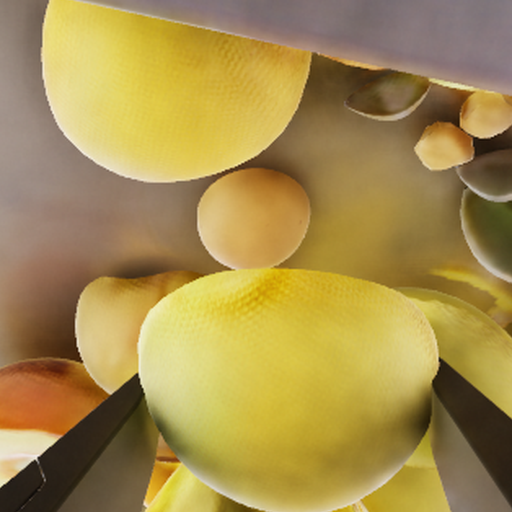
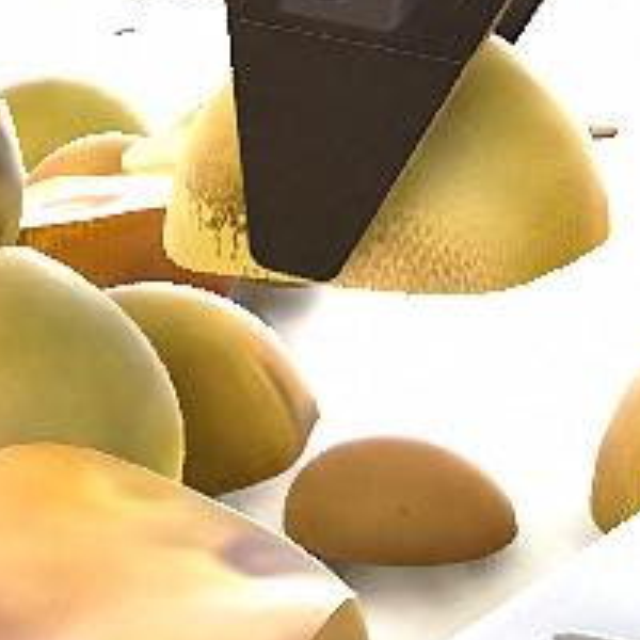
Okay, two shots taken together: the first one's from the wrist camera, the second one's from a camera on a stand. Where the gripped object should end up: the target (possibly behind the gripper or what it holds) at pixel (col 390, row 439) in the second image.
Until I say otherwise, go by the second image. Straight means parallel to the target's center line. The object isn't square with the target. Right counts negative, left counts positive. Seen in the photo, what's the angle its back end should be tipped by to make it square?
5°

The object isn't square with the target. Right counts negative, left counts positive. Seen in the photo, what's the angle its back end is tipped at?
-5°

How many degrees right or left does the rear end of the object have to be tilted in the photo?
5° left.

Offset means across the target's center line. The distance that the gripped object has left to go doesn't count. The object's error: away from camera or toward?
Toward the camera.

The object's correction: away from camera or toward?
Away from the camera.
